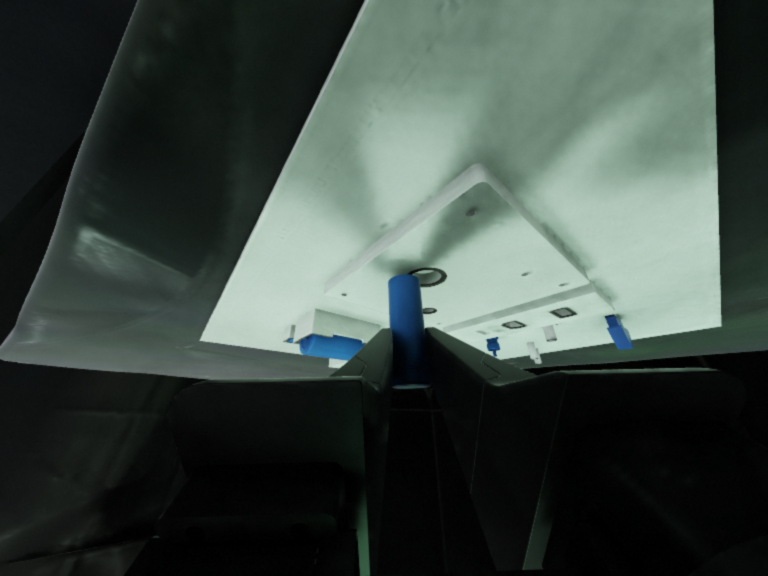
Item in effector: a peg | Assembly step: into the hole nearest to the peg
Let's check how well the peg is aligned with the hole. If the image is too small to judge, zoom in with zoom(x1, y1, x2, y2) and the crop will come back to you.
zoom(300, 180, 520, 400)
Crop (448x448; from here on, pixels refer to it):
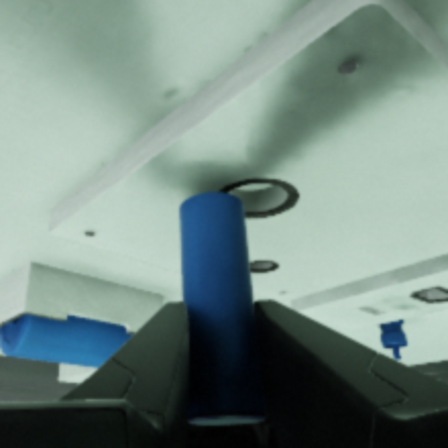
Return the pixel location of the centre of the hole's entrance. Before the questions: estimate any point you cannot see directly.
(255, 200)
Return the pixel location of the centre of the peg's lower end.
(211, 206)
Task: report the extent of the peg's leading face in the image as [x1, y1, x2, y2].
[179, 190, 243, 221]
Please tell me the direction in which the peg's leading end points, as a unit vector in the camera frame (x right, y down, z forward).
[-0.02, -0.89, 0.45]
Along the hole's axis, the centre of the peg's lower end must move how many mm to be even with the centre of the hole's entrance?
6.1 mm
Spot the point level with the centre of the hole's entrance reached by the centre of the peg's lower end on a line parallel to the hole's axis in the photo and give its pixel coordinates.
(210, 185)
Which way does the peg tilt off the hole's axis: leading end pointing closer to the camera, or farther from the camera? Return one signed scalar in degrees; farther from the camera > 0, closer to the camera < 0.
0
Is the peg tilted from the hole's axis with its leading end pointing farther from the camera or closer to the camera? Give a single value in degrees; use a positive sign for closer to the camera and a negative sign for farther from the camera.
0
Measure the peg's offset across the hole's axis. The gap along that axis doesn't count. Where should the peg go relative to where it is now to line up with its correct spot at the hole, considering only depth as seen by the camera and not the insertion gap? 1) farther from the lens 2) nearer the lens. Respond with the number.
1
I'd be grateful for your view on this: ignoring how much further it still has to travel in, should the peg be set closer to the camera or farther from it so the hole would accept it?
farther
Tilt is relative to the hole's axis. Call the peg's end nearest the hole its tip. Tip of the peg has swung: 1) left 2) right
1
